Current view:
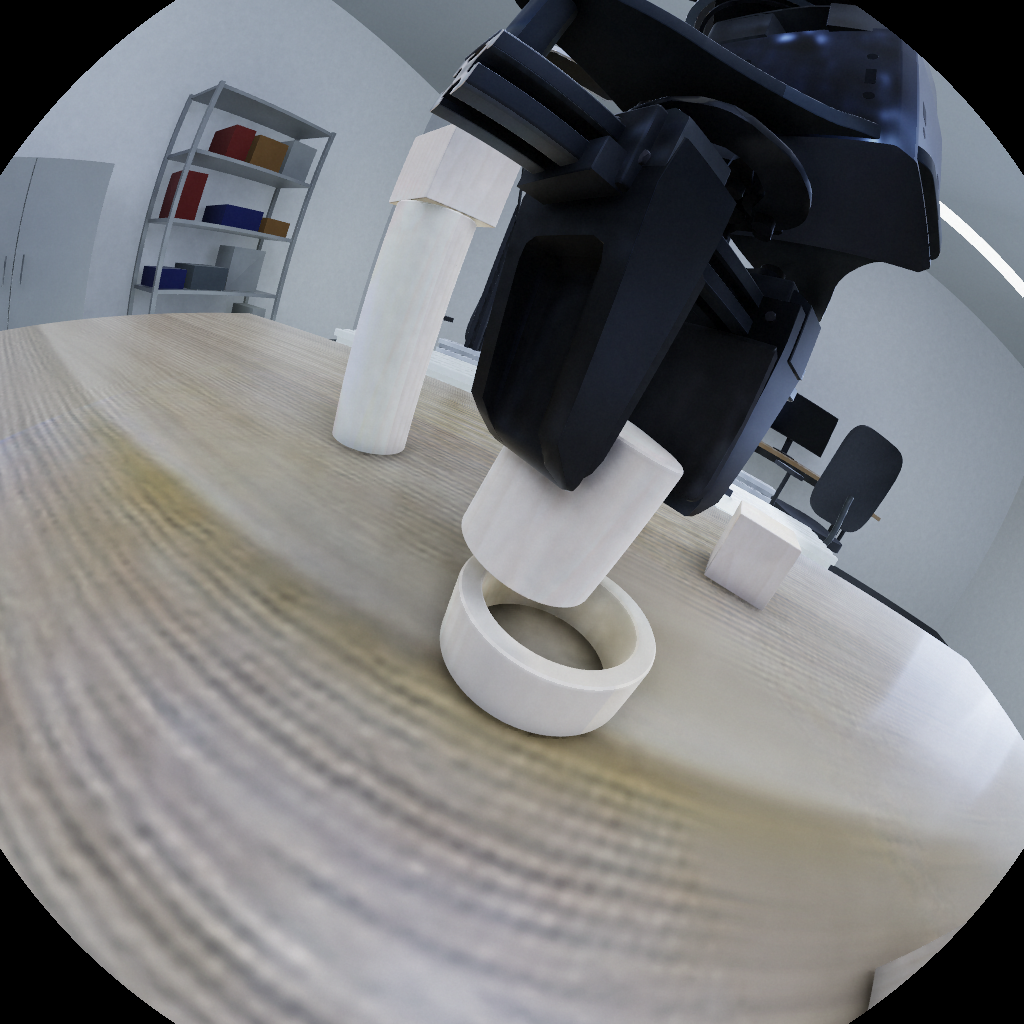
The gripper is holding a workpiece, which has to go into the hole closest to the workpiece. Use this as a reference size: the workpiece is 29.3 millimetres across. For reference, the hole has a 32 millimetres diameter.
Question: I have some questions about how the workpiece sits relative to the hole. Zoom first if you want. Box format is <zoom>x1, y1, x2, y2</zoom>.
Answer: <zoom>330, 440, 780, 890</zoom>
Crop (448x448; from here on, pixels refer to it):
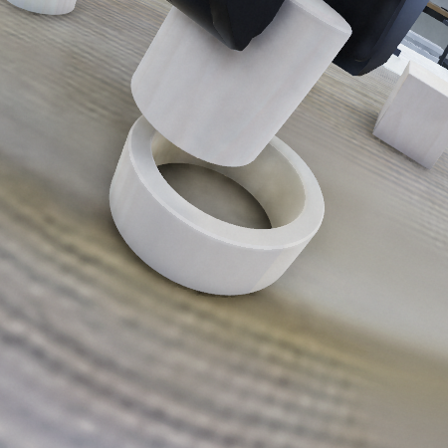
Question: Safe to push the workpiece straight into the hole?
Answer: No. Tilt the workpiece's rear end 9° to the left, pivoting on its bottom. Shift the workpiece 10.7 mm to the right and 3.8 mm toward the viewer. Then slide it straight in.
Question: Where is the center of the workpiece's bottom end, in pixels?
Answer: (197, 112)
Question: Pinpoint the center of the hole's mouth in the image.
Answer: (232, 163)
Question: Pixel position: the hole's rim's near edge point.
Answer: (213, 215)
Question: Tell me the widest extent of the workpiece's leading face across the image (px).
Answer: 148
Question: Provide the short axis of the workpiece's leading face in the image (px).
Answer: 69
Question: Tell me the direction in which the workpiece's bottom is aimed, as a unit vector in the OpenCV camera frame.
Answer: [-0.49, 0.77, 0.41]
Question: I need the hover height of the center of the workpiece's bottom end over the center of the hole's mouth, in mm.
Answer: 4.8
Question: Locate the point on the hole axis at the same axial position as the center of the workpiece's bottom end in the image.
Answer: (242, 145)
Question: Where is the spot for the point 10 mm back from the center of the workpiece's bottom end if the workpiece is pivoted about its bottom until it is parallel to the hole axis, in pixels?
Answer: (216, 69)
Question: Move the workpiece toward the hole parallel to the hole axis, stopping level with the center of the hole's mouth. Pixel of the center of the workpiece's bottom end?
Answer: (188, 131)
